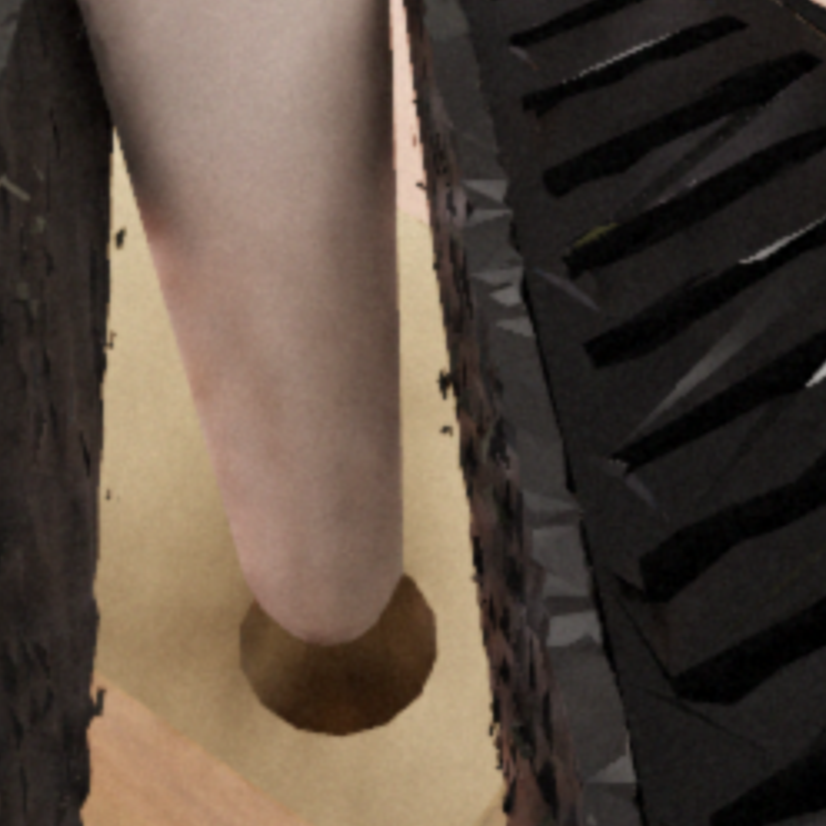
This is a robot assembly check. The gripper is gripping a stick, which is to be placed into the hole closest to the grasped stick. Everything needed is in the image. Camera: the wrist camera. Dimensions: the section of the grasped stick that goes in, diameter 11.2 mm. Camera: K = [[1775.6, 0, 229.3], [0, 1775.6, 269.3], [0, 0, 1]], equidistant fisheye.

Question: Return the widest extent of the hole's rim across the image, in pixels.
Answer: 198
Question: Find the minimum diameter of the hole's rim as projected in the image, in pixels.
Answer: 183
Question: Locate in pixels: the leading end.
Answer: (329, 597)
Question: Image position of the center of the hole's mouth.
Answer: (338, 641)
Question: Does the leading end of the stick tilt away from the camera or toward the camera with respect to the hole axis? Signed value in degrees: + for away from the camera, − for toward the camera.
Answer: -8
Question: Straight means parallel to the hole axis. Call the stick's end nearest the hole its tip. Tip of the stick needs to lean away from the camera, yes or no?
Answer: Yes
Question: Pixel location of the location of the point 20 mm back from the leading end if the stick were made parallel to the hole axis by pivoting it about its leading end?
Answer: (311, 438)
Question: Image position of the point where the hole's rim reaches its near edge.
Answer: (348, 736)
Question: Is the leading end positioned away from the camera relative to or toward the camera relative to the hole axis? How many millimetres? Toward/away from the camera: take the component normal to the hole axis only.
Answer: 0 mm
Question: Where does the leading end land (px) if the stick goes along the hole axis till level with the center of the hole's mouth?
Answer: (334, 638)
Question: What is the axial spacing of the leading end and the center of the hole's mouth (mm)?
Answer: 7
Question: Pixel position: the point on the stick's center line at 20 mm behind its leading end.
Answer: (298, 387)
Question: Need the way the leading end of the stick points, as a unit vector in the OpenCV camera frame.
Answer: [0.12, 0.65, 0.75]
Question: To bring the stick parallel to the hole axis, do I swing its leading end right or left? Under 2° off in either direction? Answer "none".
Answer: none
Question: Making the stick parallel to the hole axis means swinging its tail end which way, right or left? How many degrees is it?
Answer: 1° right
